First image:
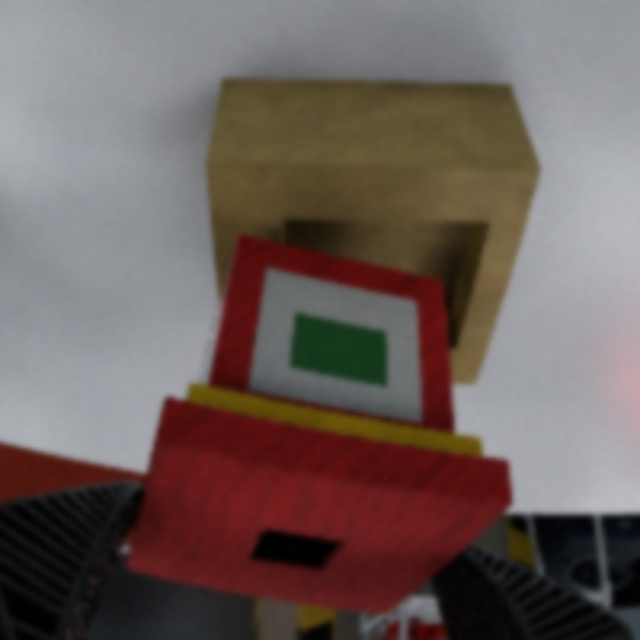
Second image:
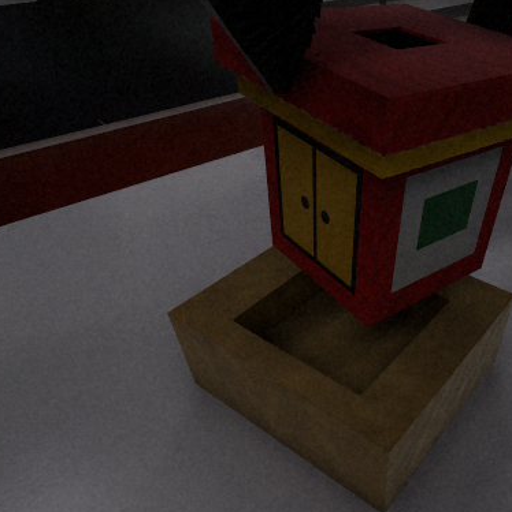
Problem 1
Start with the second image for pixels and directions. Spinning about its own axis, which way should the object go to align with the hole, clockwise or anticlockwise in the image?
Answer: It should go anticlockwise.
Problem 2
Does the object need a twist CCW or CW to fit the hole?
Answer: It needs a 14° twist CCW.
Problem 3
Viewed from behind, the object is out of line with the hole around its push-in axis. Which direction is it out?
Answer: Clockwise
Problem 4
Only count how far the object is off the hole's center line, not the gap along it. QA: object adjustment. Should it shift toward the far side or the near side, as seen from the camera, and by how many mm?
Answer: Near side, 14 mm
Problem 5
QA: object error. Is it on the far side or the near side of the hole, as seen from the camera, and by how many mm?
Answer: Far side, 14 mm
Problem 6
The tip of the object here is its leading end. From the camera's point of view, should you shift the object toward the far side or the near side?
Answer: The near side
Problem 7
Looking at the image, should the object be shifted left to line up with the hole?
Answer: Yes
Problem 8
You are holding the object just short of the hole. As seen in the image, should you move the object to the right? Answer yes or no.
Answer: No
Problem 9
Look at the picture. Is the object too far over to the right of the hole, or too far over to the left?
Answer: right
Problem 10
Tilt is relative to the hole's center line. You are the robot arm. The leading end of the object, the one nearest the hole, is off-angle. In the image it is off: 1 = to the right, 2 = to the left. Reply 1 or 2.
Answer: 2
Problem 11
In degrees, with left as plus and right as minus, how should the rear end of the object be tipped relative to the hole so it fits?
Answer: +3°
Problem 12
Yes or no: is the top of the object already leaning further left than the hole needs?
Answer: no
